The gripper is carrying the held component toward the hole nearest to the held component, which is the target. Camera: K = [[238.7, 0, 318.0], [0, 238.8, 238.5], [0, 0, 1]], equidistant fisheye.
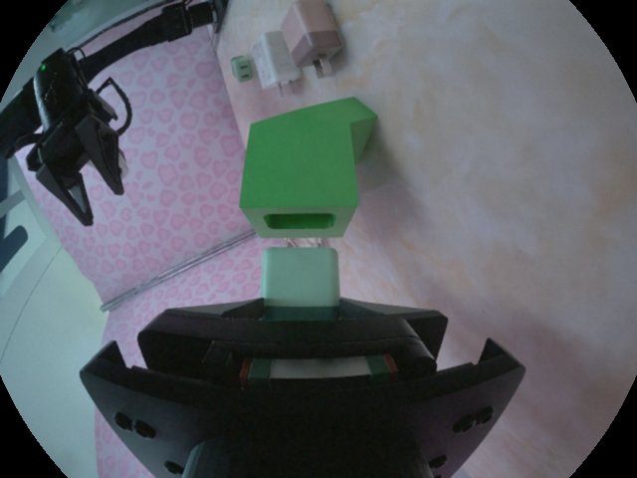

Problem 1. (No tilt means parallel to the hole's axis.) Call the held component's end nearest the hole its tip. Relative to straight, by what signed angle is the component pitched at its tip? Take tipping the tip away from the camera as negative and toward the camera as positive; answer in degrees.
-7°

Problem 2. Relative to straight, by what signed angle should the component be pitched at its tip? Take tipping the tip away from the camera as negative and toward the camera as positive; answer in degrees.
+7°

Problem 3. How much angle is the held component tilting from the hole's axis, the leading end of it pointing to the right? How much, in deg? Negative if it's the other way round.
1

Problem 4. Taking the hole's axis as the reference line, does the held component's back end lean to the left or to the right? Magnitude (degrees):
1° left
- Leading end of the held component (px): [300, 253]
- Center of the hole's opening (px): [300, 221]
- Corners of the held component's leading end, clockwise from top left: [262, 245], [338, 246], [332, 260], [268, 260]
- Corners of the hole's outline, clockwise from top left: [261, 214], [337, 213], [332, 228], [269, 229]
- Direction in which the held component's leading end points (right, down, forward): [-0.02, -0.92, 0.38]
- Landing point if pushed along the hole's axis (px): [300, 221]
